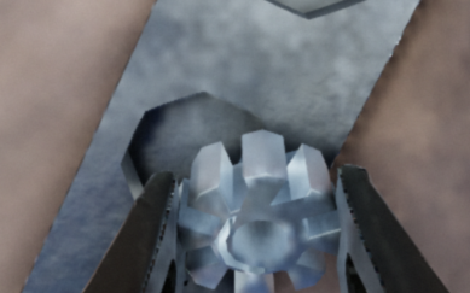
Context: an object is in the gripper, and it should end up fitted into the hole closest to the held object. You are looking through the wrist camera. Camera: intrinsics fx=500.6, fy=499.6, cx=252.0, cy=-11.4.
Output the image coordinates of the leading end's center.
[257, 192]
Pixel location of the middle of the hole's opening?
[200, 167]
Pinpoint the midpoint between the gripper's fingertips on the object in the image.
[258, 189]
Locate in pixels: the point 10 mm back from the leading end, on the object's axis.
[259, 233]
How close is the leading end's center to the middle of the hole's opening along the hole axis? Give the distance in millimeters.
5.0 mm
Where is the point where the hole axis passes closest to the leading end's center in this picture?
[198, 179]
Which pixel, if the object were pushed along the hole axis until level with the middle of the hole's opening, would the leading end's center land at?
[256, 179]
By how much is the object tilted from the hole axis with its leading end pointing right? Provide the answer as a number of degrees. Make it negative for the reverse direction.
-1
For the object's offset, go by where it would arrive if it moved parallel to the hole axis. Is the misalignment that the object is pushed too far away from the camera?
Yes
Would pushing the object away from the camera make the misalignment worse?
Yes
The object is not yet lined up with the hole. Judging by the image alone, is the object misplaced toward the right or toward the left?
Toward the right
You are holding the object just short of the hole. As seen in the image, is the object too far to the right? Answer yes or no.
Yes
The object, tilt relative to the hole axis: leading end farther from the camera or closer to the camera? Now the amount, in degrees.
Closer, 14 degrees
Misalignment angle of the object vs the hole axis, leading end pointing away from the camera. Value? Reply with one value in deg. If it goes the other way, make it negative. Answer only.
-14
